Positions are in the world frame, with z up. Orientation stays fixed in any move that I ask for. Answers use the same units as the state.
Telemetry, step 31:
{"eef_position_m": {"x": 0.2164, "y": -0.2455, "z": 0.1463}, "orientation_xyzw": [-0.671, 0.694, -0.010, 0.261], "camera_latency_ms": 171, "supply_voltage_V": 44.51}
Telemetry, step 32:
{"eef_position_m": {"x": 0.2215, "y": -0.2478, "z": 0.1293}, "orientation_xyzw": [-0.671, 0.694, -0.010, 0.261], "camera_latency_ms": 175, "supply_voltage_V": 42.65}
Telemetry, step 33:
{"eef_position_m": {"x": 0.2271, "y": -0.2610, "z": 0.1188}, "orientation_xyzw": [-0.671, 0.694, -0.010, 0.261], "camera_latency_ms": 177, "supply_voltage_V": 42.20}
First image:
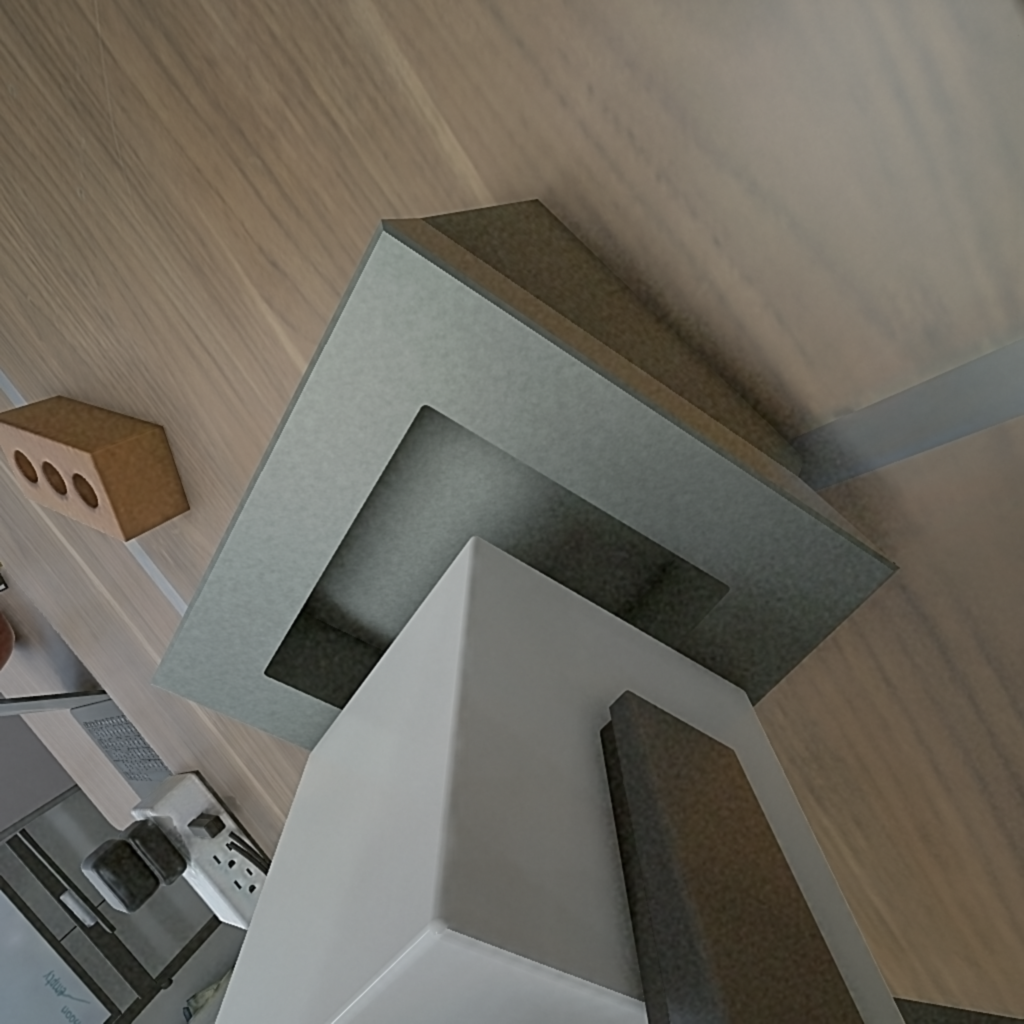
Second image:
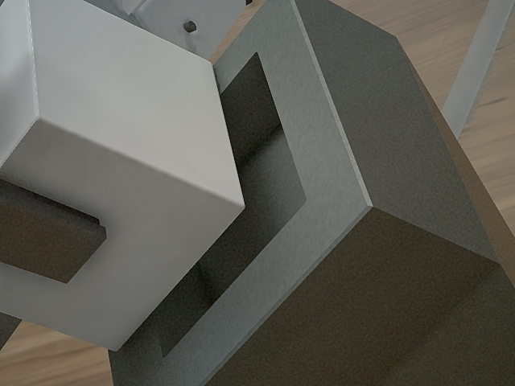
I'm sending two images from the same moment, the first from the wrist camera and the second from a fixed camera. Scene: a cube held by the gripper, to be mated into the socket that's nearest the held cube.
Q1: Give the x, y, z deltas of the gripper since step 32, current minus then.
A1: {"x": 0.0056, "y": -0.0132, "z": -0.0105}
